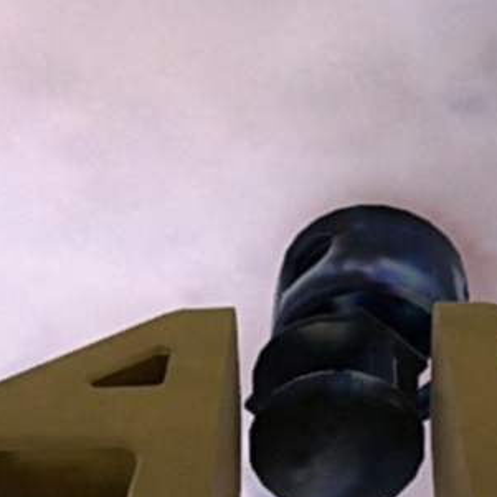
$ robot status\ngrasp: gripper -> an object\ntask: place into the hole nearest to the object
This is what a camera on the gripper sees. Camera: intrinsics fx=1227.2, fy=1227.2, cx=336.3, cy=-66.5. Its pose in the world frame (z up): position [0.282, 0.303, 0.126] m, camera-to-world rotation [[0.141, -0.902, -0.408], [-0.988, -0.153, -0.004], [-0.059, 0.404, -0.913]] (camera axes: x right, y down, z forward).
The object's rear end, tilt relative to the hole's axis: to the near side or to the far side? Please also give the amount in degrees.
Near side, 1 degree
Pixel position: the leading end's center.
(335, 378)
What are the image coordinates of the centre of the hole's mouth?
(369, 360)
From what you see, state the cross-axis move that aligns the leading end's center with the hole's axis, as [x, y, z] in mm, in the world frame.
[0.4, -2.6, 0.0]
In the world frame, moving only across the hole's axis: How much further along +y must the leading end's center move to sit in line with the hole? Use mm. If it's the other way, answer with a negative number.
-2.6
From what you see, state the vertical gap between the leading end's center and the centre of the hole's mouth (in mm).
2.0 mm
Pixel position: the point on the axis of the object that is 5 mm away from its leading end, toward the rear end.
(336, 426)
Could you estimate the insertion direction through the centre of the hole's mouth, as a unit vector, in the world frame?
[0.00, 0.00, -1.00]
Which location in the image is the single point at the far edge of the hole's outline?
(364, 423)
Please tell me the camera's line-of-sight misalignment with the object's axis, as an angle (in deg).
43 degrees
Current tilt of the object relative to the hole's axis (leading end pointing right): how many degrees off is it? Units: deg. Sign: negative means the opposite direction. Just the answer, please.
-4
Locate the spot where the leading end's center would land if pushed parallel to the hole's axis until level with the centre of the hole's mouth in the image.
(336, 359)
